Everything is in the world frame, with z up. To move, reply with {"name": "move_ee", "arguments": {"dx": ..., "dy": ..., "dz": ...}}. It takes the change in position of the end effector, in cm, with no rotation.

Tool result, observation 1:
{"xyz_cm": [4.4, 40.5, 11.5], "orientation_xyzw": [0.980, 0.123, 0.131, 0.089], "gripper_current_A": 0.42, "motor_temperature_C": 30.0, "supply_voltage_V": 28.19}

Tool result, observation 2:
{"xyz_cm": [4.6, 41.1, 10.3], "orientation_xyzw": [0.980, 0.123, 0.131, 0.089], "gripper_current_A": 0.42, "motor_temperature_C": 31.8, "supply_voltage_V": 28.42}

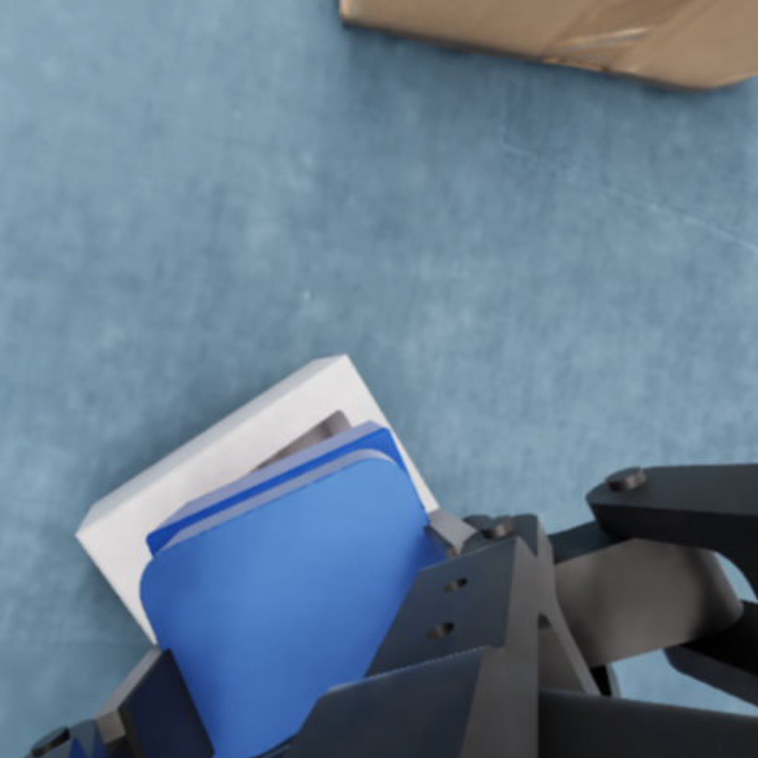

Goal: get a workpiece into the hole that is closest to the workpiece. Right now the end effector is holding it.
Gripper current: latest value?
0.42 A
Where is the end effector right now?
[4.6, 41.1, 10.3]
